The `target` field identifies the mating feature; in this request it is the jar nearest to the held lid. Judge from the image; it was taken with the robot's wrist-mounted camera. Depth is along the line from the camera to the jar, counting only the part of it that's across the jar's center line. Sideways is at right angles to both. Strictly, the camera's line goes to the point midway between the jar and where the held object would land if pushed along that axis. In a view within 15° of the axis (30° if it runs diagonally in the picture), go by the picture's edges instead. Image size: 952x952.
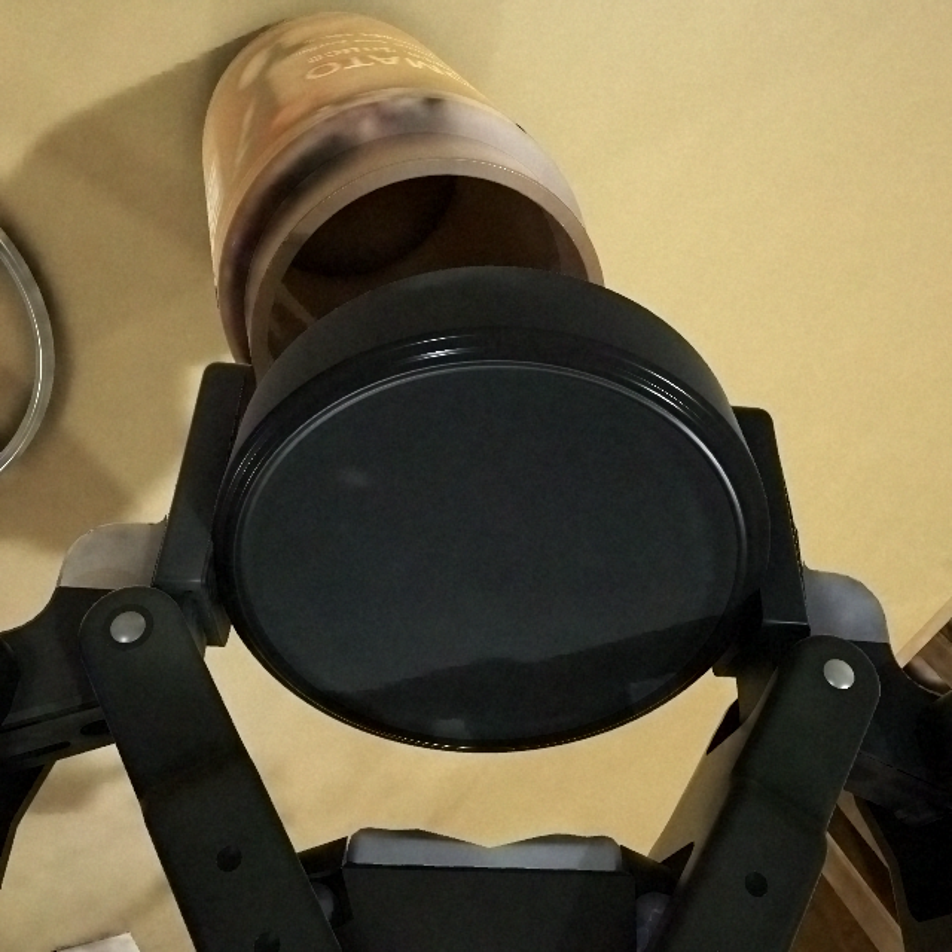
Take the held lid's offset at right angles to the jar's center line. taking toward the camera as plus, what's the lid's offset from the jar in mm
-3.8 mm

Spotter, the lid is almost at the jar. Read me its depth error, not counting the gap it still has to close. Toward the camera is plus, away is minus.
-3.8 mm

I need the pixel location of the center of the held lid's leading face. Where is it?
[488, 502]

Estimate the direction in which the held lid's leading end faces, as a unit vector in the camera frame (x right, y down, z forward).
[-0.01, -0.58, 0.81]

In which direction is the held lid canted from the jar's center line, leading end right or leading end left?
Right

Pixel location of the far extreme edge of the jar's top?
[499, 471]

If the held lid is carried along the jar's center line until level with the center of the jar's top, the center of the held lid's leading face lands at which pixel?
[424, 368]

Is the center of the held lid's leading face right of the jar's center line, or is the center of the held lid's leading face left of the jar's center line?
Left

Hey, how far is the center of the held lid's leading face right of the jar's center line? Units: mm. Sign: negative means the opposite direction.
-4.1

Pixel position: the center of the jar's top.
[436, 342]

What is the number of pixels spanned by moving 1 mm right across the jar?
5.5
